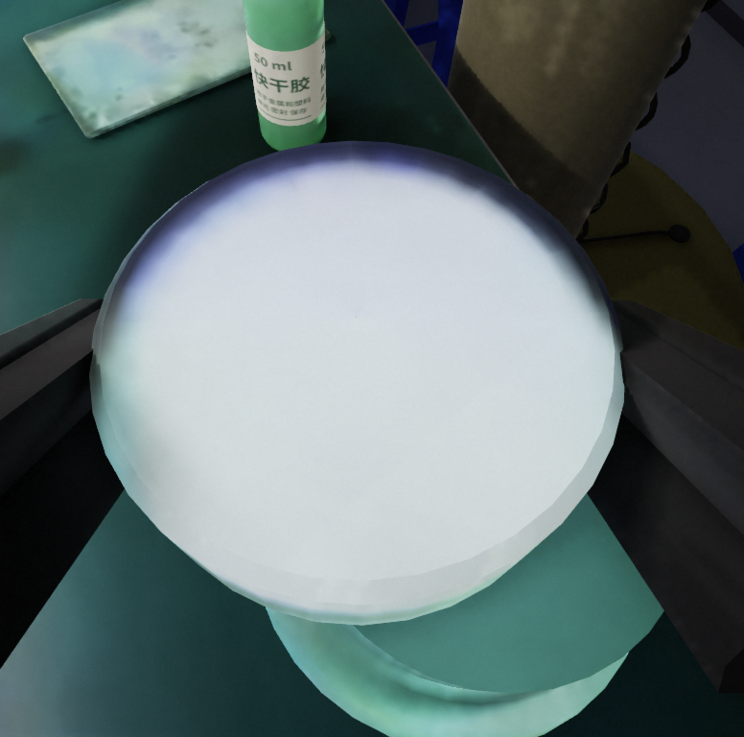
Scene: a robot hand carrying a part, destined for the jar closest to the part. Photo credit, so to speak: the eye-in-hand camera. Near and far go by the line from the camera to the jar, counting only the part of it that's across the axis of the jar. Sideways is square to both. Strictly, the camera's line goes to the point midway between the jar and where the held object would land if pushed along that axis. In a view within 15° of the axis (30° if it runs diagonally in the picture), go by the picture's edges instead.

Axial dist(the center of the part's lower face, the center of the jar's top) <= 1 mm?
No
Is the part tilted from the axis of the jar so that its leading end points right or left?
Right
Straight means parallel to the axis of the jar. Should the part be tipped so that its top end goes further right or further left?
right
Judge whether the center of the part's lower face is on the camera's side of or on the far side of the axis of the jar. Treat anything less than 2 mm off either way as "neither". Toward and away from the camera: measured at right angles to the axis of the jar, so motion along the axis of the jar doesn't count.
Far side
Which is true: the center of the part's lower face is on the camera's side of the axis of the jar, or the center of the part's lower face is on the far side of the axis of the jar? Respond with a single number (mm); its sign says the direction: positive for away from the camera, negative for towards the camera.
3
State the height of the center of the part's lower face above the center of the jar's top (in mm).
5 mm
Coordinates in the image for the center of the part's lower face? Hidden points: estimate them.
[356, 389]
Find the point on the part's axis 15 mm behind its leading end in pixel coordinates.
[356, 337]
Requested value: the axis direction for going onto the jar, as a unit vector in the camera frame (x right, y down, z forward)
[-0.02, 0.44, 0.90]
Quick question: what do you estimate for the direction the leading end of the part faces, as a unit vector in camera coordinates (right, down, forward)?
[0.01, 0.48, 0.88]
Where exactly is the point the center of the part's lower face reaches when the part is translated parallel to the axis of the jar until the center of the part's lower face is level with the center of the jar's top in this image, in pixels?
[355, 402]
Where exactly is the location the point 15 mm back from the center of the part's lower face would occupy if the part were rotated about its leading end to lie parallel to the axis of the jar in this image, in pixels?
[359, 341]
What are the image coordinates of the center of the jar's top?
[487, 468]
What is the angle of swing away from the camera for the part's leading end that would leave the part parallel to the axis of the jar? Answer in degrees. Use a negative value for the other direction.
2
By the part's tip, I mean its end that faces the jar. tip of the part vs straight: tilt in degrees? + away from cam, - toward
-2°
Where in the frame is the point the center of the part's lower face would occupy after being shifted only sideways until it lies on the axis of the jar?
[495, 458]
